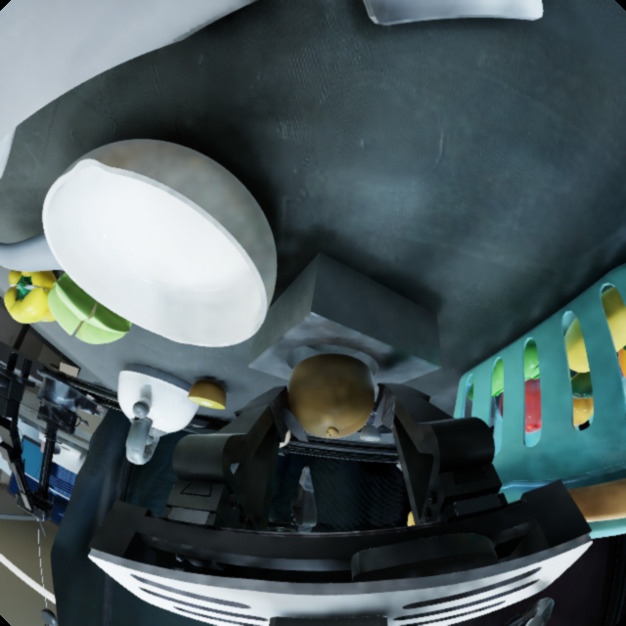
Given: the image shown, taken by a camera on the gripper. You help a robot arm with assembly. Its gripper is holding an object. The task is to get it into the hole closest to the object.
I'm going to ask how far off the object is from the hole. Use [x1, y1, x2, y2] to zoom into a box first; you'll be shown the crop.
[220, 310, 410, 500]
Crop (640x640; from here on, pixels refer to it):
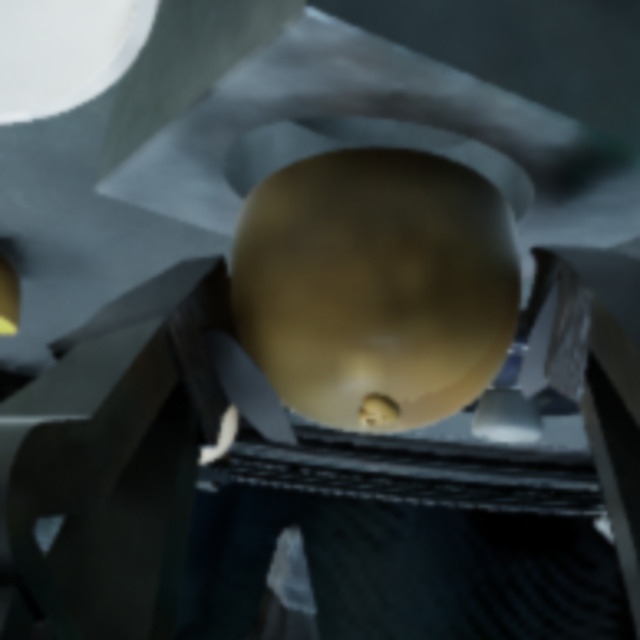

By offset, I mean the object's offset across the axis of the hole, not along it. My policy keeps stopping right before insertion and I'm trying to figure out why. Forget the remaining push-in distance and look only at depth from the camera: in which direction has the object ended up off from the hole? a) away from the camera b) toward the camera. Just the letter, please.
a

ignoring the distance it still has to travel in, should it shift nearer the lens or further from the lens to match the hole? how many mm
nearer the lens, 2.8 mm

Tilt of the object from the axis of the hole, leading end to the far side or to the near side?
far side

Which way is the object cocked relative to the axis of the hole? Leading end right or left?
left

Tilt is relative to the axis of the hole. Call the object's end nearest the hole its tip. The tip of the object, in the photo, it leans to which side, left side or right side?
left

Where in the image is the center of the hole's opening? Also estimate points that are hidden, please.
(374, 190)

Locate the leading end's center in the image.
(372, 236)

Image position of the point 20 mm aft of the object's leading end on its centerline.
(376, 339)

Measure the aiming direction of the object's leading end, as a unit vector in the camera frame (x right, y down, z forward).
[0.00, -0.64, 0.77]

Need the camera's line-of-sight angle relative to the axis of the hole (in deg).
67

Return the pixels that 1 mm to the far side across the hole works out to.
2.4

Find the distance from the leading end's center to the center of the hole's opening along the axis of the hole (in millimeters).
7.1

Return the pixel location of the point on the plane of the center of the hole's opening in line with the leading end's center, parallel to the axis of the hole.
(376, 196)

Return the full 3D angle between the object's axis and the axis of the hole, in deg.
18
